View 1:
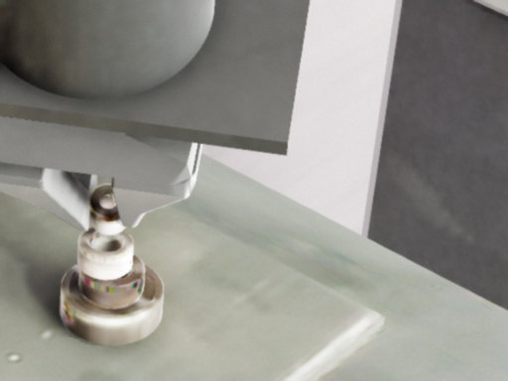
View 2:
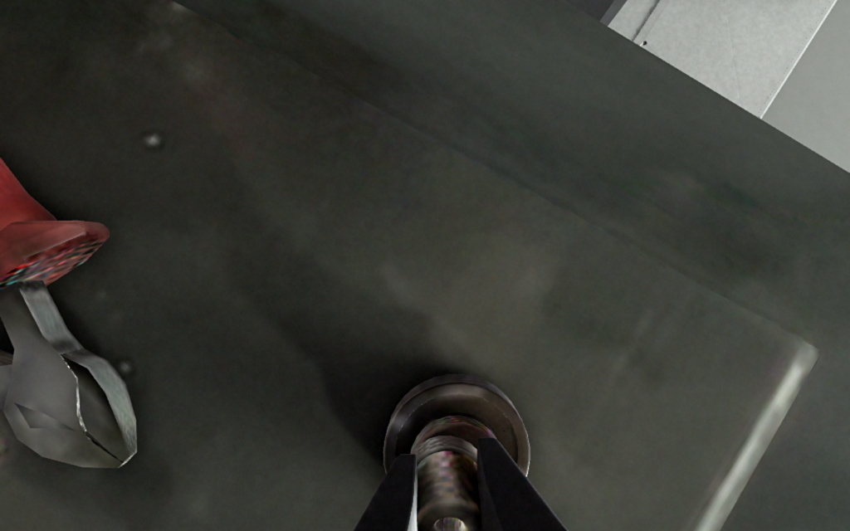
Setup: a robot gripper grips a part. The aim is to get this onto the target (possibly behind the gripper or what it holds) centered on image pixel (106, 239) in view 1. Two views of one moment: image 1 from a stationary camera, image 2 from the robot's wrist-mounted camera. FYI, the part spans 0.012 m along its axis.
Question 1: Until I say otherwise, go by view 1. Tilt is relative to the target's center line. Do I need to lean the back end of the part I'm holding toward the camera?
No.
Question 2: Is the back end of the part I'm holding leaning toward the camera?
Yes.
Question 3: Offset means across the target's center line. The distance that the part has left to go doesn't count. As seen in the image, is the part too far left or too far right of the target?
Too far right
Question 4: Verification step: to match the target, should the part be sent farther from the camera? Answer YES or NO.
NO
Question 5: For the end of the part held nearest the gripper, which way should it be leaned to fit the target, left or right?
right
